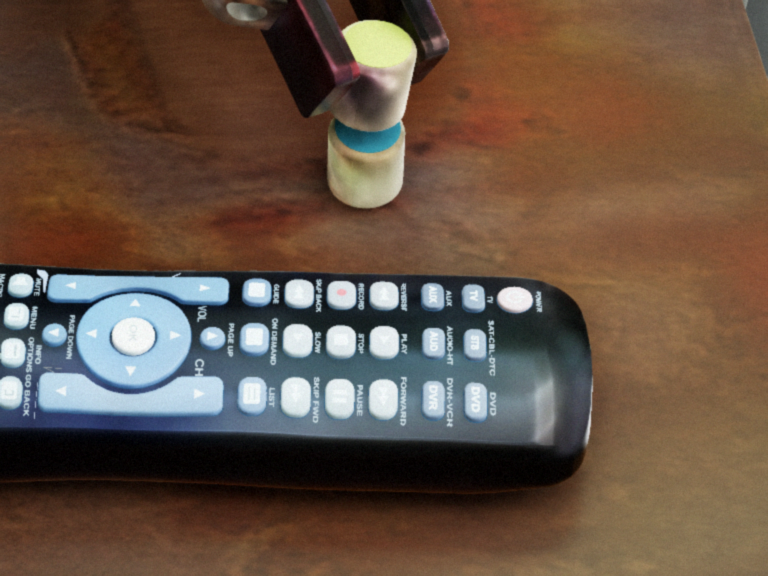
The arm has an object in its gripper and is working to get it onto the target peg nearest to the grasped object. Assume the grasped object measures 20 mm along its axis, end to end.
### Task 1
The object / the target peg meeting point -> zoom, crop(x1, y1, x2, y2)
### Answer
crop(260, 0, 440, 180)
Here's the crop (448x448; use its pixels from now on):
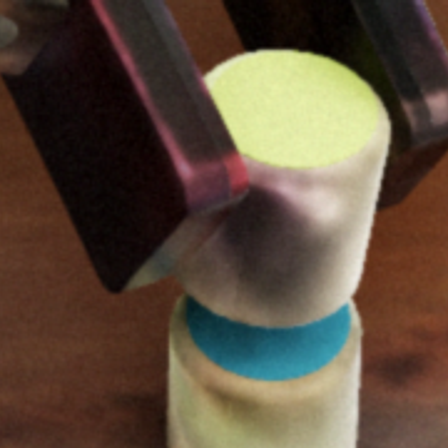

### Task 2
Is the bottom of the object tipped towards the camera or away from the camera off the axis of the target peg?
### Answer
towards

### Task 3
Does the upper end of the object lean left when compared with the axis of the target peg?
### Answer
no

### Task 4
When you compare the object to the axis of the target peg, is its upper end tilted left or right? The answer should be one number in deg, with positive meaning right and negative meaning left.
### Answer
7

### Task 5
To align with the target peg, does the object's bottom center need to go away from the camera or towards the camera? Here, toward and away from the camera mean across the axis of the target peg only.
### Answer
towards

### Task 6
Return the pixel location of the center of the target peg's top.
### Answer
[265, 323]

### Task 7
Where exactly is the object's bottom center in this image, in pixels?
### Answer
[262, 264]

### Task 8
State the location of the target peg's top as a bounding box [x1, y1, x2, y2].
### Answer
[170, 251, 361, 395]

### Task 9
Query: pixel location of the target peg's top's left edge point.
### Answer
[169, 320]

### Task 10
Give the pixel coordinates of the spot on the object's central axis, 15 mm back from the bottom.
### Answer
[286, 145]

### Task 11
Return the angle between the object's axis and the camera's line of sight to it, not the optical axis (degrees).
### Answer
48°

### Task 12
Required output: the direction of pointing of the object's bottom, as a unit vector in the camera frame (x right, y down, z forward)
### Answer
[-0.15, 0.69, 0.71]

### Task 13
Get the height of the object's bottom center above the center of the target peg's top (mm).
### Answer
7 mm

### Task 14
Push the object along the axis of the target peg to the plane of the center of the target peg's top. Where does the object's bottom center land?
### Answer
[261, 309]

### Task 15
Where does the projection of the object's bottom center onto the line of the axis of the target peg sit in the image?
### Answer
[267, 277]
